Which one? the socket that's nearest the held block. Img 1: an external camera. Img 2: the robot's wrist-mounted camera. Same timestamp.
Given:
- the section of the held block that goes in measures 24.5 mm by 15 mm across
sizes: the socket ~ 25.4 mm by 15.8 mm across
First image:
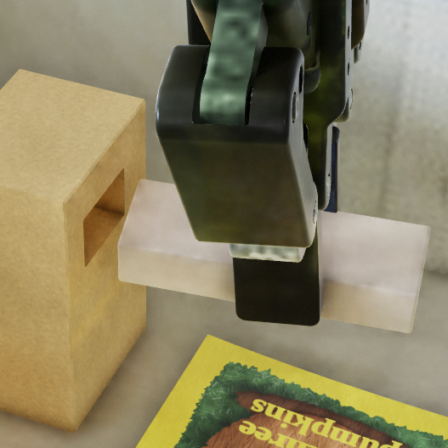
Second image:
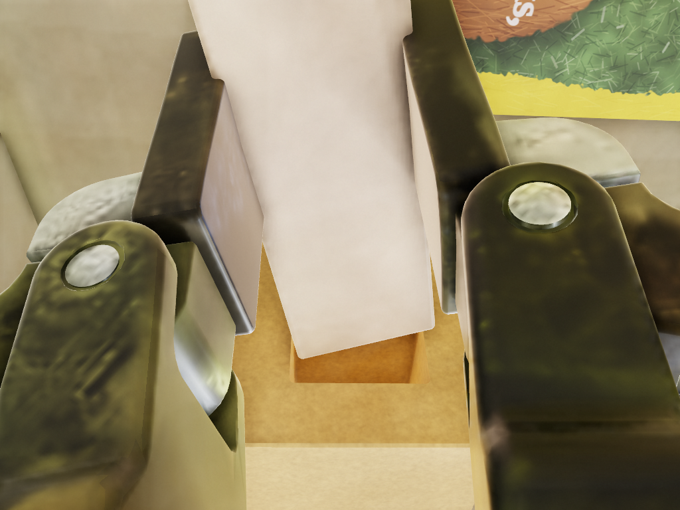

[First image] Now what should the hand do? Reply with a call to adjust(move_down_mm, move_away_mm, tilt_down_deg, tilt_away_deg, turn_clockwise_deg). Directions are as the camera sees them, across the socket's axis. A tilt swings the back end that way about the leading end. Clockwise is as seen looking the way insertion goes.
adjust(-1.4, -1.2, 5, -10, 9)
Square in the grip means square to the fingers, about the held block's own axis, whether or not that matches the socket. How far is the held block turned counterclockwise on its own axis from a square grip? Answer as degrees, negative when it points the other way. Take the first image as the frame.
9
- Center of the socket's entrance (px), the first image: x=104, y=217
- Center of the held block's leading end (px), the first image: x=128, y=229
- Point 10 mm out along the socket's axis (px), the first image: x=139, y=226
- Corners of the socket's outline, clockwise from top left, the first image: x=124, y=166, x=124, y=214, x=84, y=268, x=83, y=220
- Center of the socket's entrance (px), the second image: x=358, y=348
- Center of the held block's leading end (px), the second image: x=360, y=316
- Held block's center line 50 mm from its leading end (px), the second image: x=309, y=55
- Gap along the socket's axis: 6.9 mm
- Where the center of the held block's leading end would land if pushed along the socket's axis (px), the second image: x=358, y=340
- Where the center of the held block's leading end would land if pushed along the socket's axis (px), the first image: x=104, y=222
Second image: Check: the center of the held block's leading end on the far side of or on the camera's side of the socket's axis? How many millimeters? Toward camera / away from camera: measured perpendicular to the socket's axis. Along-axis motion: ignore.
Far side, 1.8 mm
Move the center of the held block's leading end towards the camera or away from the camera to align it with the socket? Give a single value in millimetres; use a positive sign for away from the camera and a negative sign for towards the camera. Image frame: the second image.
-1.8
